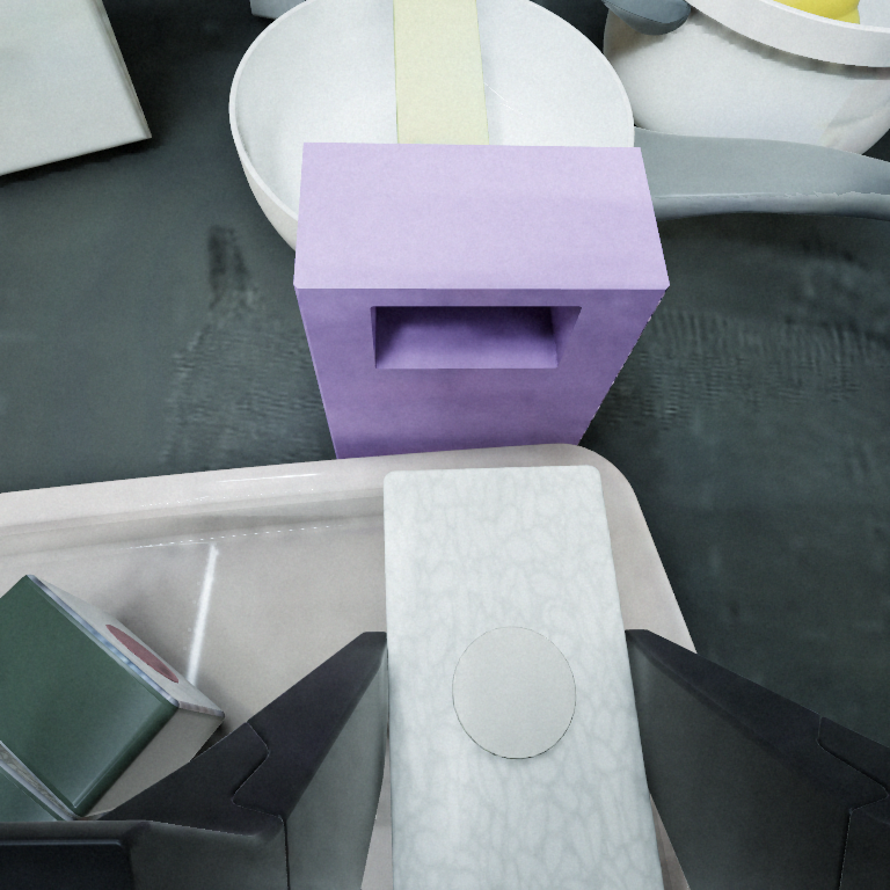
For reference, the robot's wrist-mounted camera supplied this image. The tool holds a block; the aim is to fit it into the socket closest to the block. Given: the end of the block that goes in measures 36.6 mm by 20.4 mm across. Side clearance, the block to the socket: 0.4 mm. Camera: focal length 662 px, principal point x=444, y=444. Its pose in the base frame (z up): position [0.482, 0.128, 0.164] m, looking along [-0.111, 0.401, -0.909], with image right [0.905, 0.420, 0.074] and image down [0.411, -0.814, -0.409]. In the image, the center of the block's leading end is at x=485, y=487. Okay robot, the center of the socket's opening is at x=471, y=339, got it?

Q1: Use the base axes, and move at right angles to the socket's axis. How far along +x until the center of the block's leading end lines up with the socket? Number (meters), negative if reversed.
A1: -0.0014
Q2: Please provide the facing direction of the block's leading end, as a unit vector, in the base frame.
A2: [-0.47, 0.88, 0.01]
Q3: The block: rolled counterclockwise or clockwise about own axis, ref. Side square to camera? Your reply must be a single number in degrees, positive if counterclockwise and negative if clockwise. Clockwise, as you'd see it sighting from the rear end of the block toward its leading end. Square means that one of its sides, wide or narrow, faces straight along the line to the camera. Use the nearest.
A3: -9
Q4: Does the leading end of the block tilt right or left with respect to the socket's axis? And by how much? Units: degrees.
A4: 1° left
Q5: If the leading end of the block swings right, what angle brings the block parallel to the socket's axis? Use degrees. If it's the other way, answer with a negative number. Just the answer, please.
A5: +1
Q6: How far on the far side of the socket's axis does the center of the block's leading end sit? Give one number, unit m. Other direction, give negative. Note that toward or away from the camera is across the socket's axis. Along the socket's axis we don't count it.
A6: +0.0063
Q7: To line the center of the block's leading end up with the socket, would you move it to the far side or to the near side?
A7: Near side
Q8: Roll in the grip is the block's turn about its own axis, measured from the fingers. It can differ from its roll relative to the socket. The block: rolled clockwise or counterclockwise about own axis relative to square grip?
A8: Clockwise
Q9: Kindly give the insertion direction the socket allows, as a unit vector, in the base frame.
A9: [-0.45, 0.89, 0.00]
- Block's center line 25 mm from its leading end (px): x=497, y=629
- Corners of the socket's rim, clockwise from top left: x=369, y=306, x=582, y=306, x=557, y=368, x=375, y=369
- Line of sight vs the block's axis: 70°
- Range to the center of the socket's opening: 12.7 cm
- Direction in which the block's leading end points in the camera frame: [-0.05, -0.92, 0.40]
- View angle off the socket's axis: 57°
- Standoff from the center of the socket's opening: 0.0274 m
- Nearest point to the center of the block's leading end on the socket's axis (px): x=480, y=474
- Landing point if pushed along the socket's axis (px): x=476, y=357
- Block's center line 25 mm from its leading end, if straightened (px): x=494, y=628
